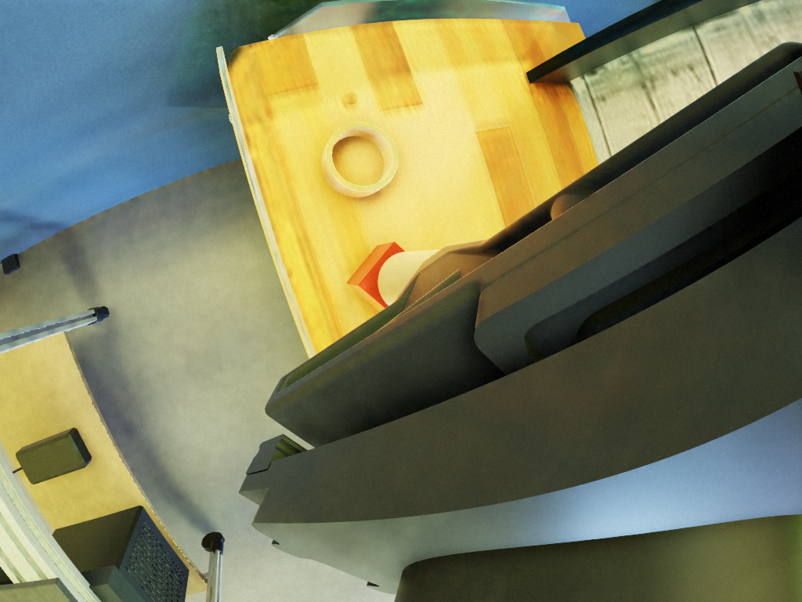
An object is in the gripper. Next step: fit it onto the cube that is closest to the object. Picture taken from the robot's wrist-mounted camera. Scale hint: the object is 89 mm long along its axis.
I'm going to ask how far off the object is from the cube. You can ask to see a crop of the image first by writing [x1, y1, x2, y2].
[320, 220, 470, 370]
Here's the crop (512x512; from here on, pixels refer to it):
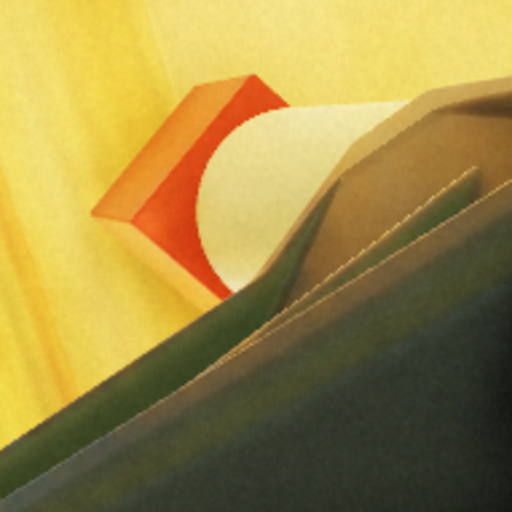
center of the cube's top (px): (267, 211)
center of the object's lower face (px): (292, 210)
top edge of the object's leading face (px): (300, 108)
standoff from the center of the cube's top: 2 mm
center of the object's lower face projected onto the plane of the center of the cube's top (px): (286, 209)

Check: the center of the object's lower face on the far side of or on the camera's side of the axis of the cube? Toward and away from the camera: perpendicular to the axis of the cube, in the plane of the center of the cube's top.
far side

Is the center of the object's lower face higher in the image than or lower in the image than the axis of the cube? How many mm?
0 mm

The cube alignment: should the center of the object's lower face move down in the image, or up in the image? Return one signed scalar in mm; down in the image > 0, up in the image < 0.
0
